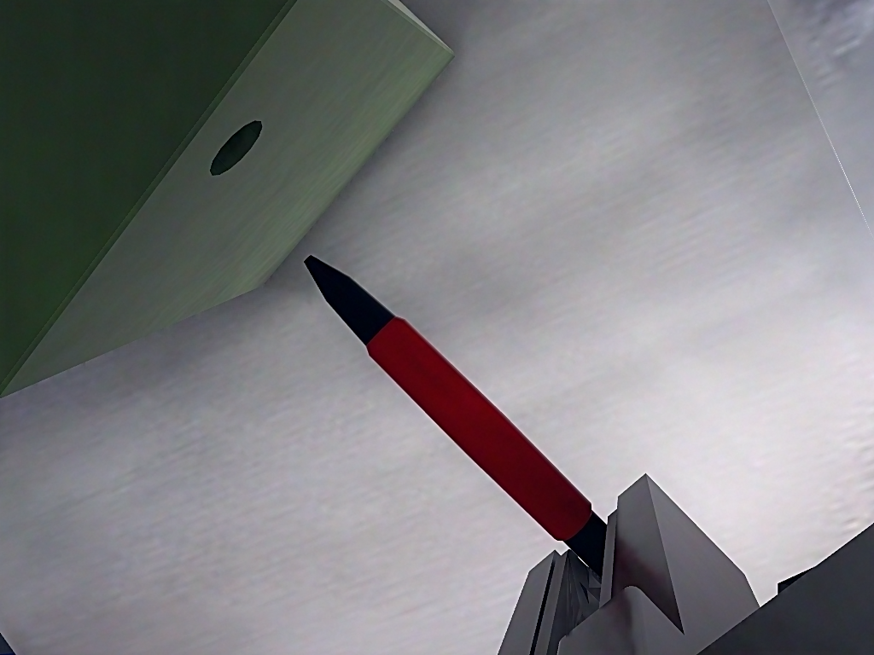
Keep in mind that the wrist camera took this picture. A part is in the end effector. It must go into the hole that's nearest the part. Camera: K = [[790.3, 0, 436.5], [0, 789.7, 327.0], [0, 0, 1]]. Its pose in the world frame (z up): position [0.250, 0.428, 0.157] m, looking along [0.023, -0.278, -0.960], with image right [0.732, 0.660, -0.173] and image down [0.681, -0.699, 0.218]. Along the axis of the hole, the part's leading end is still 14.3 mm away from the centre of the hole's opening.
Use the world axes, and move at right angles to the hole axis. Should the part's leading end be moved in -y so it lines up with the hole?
No
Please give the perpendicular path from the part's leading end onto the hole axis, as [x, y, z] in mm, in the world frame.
[0.0, 4.0, 0.2]
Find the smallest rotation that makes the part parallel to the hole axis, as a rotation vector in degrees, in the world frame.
[0, 2, 1]
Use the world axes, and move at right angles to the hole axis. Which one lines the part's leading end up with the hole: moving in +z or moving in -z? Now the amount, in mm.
0 mm
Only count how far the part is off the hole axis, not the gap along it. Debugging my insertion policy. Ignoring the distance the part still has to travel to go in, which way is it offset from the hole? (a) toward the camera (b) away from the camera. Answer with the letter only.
b
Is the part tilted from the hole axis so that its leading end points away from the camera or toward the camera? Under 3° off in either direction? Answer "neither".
neither
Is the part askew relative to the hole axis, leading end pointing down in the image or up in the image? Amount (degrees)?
Up, 2°
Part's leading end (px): [307, 258]
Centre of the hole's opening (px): [236, 148]
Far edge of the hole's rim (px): [244, 156]
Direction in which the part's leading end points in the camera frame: [-0.71, -0.70, 0.00]
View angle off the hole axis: 73°
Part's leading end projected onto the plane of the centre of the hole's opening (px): [216, 174]
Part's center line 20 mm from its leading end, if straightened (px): [433, 375]
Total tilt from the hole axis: 2°
